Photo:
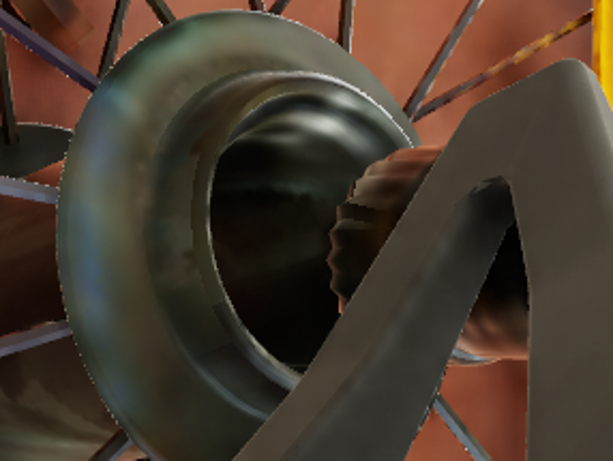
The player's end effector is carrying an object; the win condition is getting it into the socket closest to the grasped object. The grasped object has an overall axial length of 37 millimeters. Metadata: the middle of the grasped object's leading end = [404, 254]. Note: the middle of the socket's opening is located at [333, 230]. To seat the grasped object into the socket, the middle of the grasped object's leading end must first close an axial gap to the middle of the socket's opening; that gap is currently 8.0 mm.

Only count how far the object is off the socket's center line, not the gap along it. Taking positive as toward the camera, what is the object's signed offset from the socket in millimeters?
-1.7 mm
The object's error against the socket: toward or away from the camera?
Away
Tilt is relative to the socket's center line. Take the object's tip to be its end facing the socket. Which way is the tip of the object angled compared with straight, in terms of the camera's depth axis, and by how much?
Away from the camera, 9°
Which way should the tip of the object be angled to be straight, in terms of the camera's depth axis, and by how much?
Toward the camera, 9°
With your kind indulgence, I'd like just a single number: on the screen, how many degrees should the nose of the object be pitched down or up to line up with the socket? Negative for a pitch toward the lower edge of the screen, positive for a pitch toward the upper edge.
-9°
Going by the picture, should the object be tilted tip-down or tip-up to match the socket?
tip-down
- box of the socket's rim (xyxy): [213, 88, 438, 383]
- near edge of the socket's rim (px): [218, 264]
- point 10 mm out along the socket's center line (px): [393, 210]
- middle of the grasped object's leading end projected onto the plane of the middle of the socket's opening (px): [356, 269]
